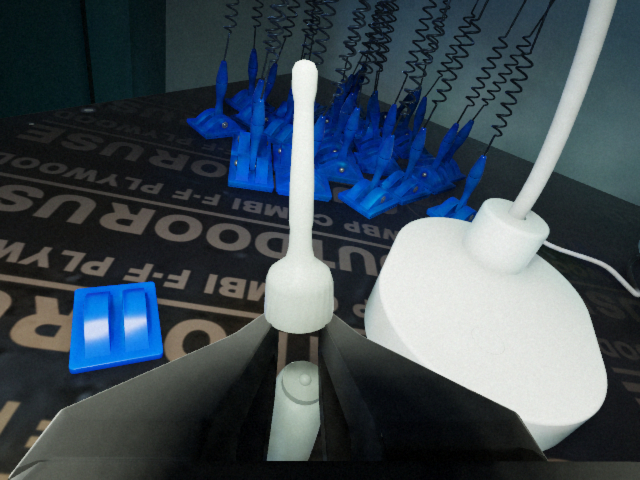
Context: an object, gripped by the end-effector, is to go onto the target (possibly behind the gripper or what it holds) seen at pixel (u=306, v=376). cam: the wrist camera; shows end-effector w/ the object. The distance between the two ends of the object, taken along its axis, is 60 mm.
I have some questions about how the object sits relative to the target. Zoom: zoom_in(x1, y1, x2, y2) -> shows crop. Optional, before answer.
zoom_in(190, 250, 390, 450)
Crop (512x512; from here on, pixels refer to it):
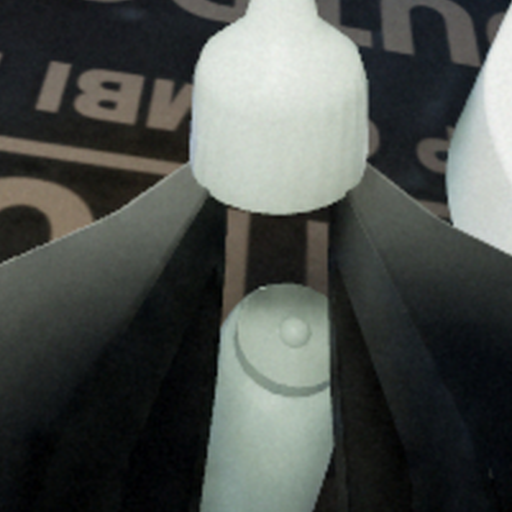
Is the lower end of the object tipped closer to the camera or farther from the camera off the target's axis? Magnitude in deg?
closer, 9.9 degrees
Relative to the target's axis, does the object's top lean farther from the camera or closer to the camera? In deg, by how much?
farther, 9.9 degrees
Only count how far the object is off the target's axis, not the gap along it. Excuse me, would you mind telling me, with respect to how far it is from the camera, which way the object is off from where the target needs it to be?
Too far from the camera
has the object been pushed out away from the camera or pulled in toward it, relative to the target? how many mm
pushed out away from the camera, 0.7 mm
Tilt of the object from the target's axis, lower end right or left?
right
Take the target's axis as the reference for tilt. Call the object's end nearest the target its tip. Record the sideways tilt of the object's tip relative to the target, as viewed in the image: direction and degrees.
Right, 13.4°
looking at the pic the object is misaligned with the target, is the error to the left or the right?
to the left
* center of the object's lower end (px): (278, 160)
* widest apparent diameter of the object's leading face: 177 px
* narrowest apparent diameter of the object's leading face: 102 px
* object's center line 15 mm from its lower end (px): (281, 30)
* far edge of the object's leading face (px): (300, 114)
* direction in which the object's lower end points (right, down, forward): [-0.04, 0.91, 0.41]
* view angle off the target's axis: 35.5 degrees
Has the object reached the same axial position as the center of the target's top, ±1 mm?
no
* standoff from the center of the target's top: 24.0 mm
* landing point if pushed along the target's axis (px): (236, 297)
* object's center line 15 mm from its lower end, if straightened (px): (311, 53)
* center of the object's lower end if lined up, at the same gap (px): (347, 189)
